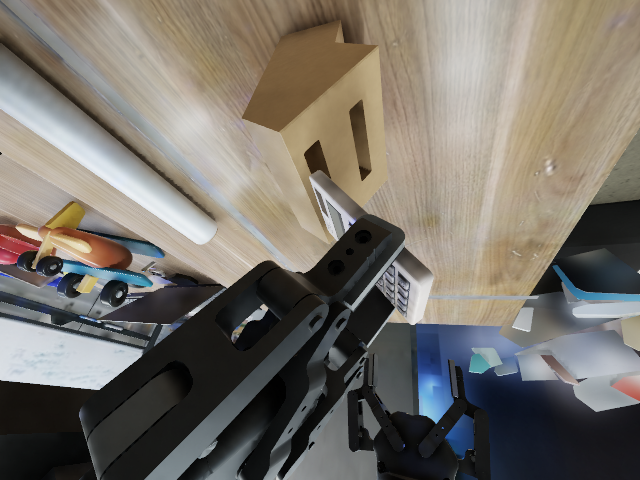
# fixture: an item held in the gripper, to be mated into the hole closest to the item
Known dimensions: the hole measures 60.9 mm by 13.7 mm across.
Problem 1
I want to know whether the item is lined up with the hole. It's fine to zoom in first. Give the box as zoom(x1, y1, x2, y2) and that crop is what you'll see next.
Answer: zoom(250, 70, 540, 360)
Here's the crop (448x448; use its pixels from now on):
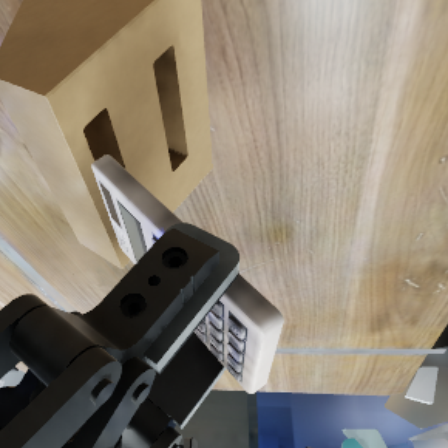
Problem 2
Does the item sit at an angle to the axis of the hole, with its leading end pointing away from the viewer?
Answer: yes
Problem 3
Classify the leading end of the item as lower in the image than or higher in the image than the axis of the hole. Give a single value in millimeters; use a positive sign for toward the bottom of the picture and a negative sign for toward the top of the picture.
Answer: 11
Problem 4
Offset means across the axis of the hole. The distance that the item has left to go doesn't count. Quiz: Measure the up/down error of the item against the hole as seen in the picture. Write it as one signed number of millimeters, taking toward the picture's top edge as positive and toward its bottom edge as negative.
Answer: -11 mm
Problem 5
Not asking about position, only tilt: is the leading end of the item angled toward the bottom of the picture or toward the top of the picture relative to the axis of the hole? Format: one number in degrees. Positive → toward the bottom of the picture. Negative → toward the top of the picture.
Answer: -14
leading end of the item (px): [114, 205]
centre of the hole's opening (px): [114, 175]
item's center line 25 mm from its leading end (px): [147, 241]
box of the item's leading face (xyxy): [88, 151, 133, 248]
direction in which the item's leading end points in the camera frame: [-0.51, -0.64, 0.58]
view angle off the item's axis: 49°
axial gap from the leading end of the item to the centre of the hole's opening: 8 mm
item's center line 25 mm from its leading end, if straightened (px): [160, 230]
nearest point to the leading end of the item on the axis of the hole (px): [129, 182]
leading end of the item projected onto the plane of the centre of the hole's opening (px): [100, 198]
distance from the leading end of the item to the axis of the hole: 12 mm
